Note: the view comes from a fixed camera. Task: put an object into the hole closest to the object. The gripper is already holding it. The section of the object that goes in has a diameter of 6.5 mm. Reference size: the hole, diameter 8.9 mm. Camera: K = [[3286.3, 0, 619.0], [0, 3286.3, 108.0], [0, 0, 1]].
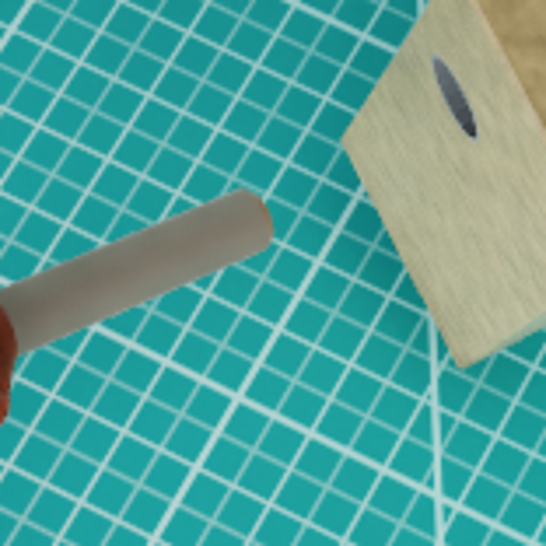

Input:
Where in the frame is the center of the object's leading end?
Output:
[260, 216]

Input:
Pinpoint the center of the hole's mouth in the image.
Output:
[454, 98]

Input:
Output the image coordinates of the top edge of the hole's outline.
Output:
[434, 57]

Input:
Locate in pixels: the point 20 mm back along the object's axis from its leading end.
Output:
[80, 292]

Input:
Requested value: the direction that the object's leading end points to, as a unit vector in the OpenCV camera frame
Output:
[0.81, -0.35, 0.48]

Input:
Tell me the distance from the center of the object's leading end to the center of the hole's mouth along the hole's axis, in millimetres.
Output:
23.2 mm

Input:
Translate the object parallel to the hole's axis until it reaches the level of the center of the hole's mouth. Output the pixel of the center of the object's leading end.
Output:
[466, 113]

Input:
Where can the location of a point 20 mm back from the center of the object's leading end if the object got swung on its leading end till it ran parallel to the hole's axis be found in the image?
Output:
[76, 307]

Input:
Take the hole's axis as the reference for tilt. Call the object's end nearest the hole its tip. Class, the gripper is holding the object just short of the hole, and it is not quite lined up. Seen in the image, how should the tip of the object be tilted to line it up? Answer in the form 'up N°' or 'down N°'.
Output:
up 3°

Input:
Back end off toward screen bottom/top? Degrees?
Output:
Toward screen top, 3°

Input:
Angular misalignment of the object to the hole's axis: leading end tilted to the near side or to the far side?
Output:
far side

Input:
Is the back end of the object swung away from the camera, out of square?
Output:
No

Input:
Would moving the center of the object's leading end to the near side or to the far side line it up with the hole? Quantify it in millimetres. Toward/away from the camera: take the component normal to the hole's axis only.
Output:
far side, 1.8 mm

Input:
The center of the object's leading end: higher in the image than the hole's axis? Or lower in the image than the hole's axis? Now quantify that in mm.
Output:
lower, 1.9 mm

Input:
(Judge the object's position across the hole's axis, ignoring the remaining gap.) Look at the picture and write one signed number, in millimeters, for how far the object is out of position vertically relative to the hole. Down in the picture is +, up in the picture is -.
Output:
+1.9 mm
